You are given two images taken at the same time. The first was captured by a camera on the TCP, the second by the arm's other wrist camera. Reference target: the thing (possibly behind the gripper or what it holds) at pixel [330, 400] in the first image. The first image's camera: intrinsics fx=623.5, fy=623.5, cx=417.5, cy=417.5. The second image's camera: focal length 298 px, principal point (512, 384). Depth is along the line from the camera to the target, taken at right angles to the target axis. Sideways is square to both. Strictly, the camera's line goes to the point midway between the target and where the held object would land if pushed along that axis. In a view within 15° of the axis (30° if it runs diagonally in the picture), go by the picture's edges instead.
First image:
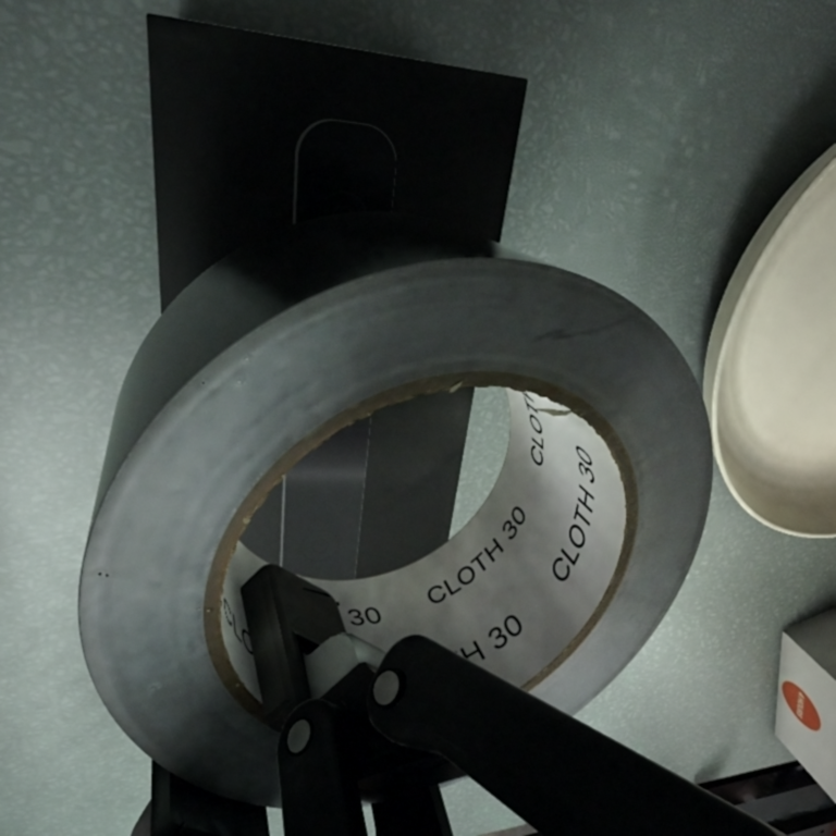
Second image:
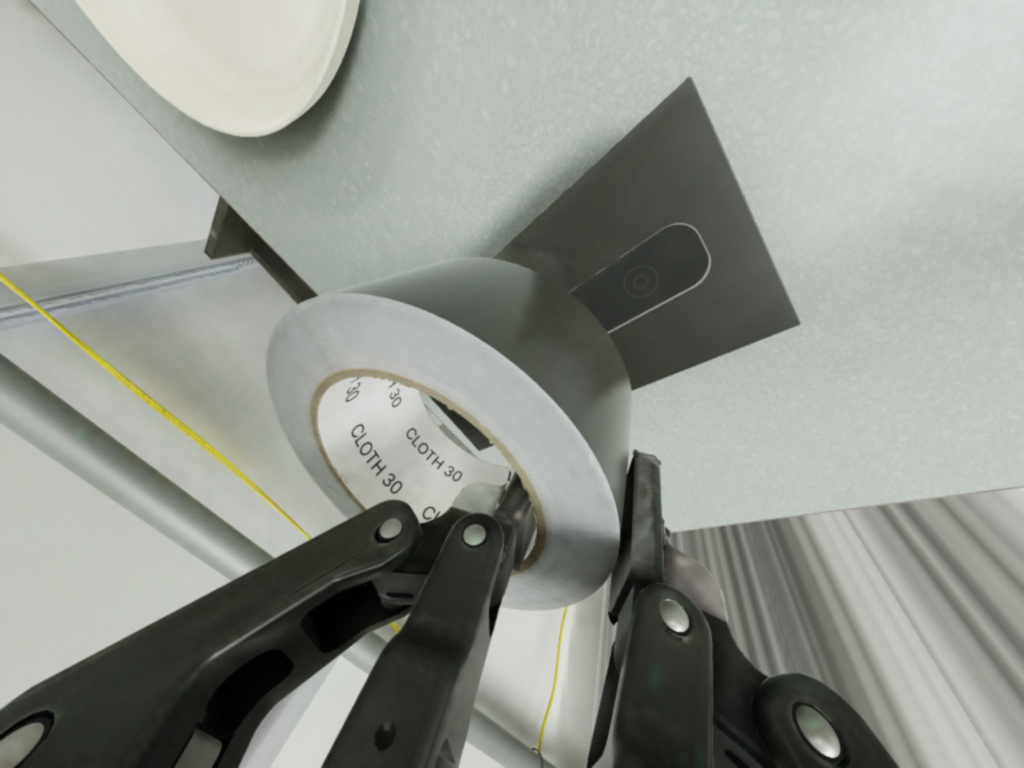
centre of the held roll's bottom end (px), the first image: (370, 454)
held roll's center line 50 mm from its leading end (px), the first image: (443, 584)
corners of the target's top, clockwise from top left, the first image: (143, 10), (531, 76), (435, 622), (176, 648)
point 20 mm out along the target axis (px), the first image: (339, 427)
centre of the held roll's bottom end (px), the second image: (489, 400)
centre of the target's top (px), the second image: (540, 342)
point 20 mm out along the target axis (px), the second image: (529, 359)
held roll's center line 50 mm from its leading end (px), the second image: (417, 487)
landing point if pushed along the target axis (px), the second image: (525, 347)
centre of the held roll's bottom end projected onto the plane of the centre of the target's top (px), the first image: (338, 375)
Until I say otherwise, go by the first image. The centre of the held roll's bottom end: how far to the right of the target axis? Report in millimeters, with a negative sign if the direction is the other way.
5.5
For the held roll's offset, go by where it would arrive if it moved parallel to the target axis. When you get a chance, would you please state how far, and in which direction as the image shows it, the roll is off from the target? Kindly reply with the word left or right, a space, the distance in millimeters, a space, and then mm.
right 5.5 mm
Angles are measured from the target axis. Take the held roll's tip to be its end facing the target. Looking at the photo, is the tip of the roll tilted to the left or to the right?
To the left.
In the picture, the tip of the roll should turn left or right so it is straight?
right
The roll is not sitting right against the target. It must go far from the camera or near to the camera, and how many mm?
Far from the camera, by 7.4 mm.
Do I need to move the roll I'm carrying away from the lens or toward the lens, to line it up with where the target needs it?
I need to move it away from the lens.
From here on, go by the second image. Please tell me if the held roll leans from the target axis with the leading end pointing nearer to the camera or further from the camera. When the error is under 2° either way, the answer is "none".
none
